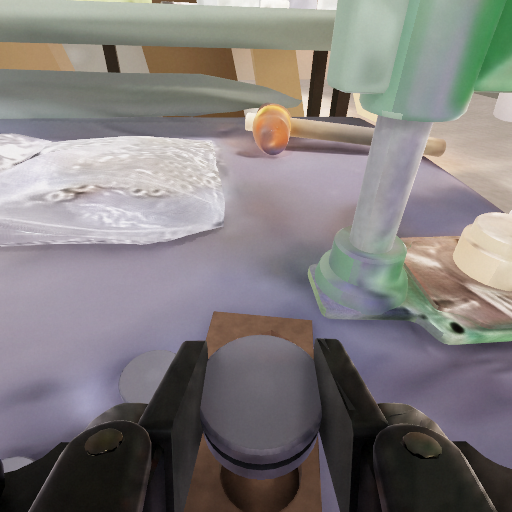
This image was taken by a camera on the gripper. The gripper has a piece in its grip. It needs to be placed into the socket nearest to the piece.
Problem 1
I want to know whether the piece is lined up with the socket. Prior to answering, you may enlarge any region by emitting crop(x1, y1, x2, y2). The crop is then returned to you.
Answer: crop(80, 262, 330, 512)
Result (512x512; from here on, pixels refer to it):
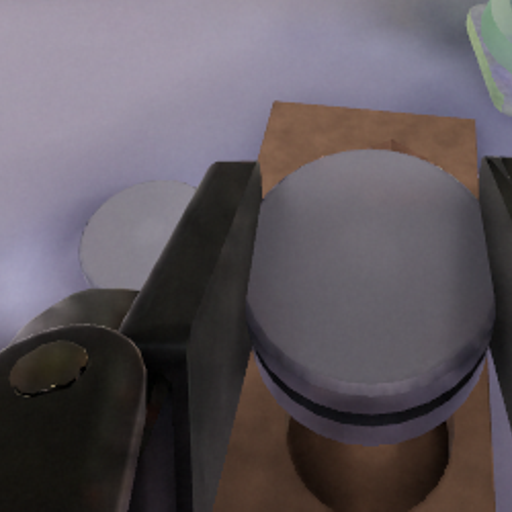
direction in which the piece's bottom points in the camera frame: [0.01, 0.81, 0.59]
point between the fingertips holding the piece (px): (369, 227)
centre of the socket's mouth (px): (369, 417)
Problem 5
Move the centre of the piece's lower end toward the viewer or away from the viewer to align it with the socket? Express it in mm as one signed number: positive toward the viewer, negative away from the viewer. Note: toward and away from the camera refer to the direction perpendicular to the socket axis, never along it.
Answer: -10.6
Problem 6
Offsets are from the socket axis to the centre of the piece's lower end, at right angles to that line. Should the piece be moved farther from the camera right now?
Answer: Yes
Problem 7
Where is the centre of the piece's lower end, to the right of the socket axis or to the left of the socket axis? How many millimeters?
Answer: 1.3 mm left
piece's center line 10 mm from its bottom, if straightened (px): (372, 275)
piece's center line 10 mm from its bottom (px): (369, 274)
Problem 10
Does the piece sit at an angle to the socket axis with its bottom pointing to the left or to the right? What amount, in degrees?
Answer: 2 deg right
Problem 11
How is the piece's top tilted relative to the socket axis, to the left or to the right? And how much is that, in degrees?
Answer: 2 deg left
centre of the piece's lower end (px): (369, 314)
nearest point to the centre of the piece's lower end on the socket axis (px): (383, 248)
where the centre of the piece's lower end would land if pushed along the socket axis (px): (358, 475)
